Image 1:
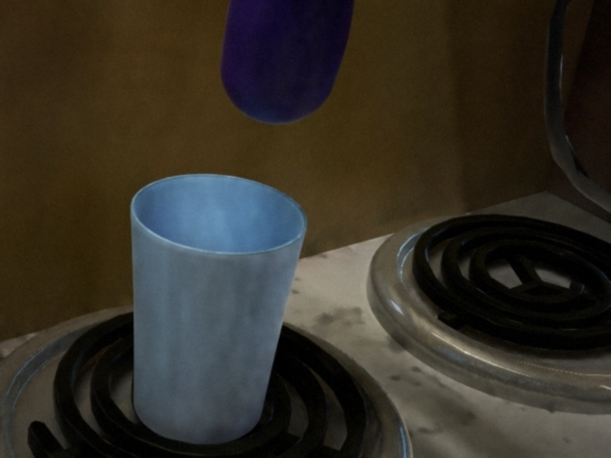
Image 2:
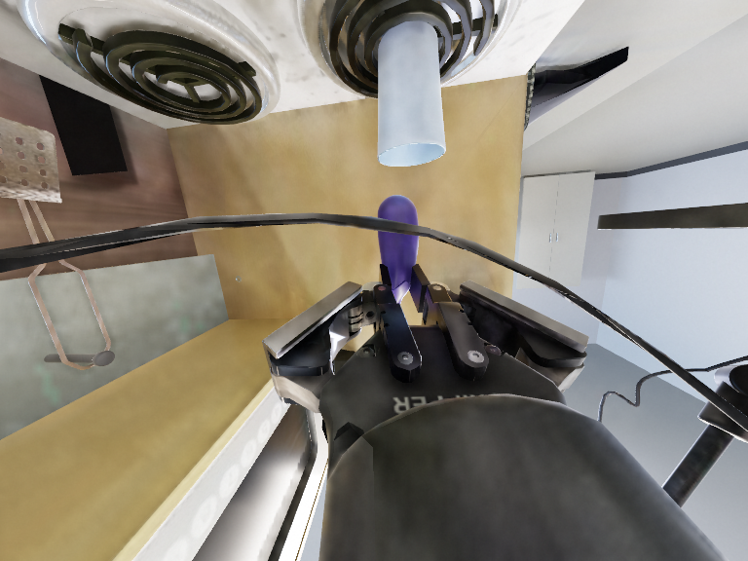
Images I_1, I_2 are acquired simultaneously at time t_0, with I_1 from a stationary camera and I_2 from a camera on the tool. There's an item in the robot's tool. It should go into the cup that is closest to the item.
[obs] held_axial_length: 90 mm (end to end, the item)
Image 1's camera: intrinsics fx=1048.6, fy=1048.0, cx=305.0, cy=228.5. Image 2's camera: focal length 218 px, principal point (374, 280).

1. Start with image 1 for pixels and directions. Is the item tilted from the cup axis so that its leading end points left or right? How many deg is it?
Left, 3 degrees
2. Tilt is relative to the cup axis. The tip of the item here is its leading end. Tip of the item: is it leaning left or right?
Left.
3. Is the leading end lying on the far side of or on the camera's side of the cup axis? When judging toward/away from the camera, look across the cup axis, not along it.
Far side
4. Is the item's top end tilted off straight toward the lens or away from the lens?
Toward the lens, 3 degrees.
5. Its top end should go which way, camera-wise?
Away from the camera.
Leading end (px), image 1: (267, 119)
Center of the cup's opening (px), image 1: (220, 211)
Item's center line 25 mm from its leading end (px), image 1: (284, 32)
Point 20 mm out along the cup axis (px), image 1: (227, 144)
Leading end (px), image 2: (395, 195)
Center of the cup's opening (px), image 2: (410, 156)
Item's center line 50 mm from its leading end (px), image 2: (398, 261)
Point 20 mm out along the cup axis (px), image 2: (411, 185)
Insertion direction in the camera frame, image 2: [-0.07, -0.97, -0.21]
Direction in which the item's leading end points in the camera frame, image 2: [-0.06, -0.99, -0.13]
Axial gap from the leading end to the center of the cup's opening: 25.8 mm
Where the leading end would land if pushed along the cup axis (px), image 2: (394, 157)
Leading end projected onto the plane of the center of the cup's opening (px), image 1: (256, 204)
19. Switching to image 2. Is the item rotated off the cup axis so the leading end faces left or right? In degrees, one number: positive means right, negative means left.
0
